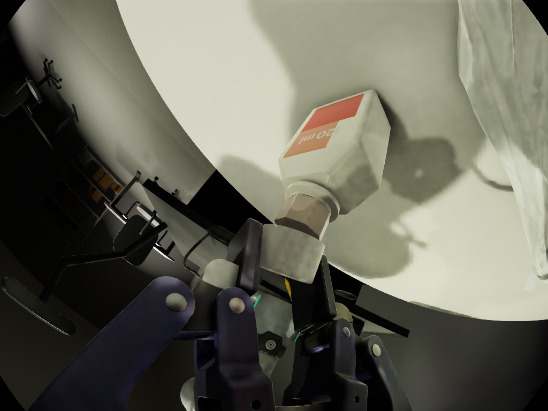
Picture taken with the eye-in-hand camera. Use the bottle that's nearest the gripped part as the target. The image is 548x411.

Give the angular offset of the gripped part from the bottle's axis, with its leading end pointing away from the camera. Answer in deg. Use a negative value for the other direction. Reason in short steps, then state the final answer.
If it were straight, the gripped part would be seen about 66° from end-on
It's seen about 78° from end-on
Its back end leans 78 - 66 = 12° away from the camera, so its leading end points towards the camera
Final answer: -12
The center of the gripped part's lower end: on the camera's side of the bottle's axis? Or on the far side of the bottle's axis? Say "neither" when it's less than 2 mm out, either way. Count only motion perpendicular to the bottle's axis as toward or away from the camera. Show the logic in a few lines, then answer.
Leading end at [293, 237], bottle at [296, 233]
Gap along the axis ≈ 3.9 mm
Pushed straight on, it lands at [297, 230]
Its miss has a component of 2.6 px towards the camera
Scale that way ≈ 0.91 px/mm
Offset = 2.6 / 0.91 = 2.9 mm
Final answer: camera's side
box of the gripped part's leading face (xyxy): [263, 223, 325, 248]
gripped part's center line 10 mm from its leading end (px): [286, 257]
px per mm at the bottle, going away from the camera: 0.9
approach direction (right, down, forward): [0.45, -0.75, 0.48]
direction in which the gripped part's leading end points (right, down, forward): [0.35, -0.89, 0.31]
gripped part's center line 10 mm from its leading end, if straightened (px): [284, 255]
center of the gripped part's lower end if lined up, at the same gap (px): [293, 239]
